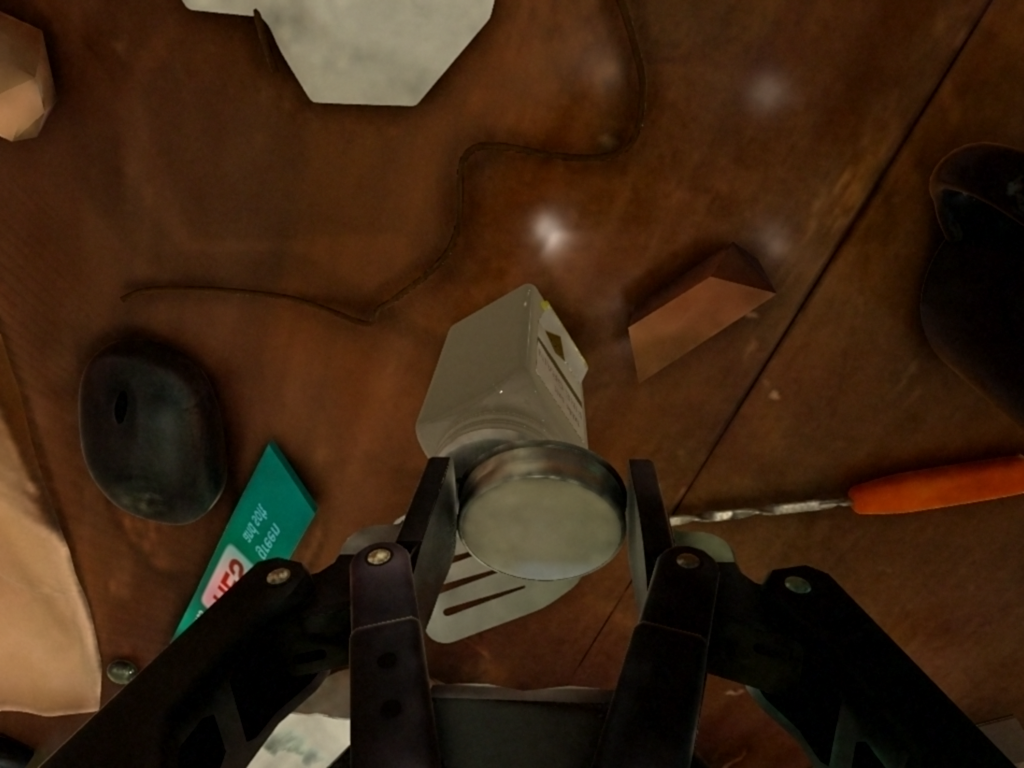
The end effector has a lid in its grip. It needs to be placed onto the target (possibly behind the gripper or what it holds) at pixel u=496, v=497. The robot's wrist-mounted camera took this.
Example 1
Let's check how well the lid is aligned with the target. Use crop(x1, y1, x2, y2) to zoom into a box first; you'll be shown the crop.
crop(320, 300, 780, 760)
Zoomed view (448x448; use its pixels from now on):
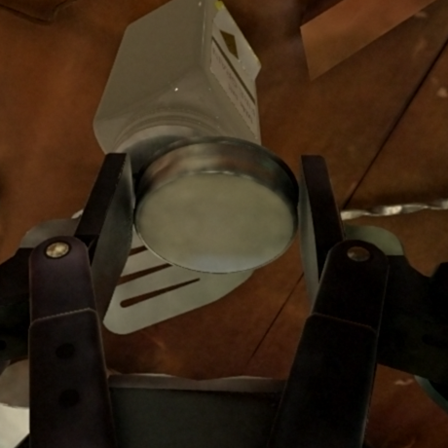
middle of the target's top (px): (171, 192)
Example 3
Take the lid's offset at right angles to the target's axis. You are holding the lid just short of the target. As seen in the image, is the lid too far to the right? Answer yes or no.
Yes
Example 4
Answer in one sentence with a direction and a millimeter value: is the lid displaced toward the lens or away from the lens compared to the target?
It is displaced 6.2 mm toward the lens.
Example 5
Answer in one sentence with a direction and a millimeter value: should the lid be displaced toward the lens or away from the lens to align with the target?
It should be displaced 6.2 mm away from the lens.
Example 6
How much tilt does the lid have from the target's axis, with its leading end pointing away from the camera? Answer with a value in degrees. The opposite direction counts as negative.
-10
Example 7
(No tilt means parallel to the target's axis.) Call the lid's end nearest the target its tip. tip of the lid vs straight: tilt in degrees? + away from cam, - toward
-10°
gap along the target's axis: 6.8 mm
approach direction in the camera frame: [0.06, -0.48, 0.88]
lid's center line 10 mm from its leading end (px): (215, 223)
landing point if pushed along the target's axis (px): (216, 178)
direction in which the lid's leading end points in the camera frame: [0.06, -0.63, 0.78]
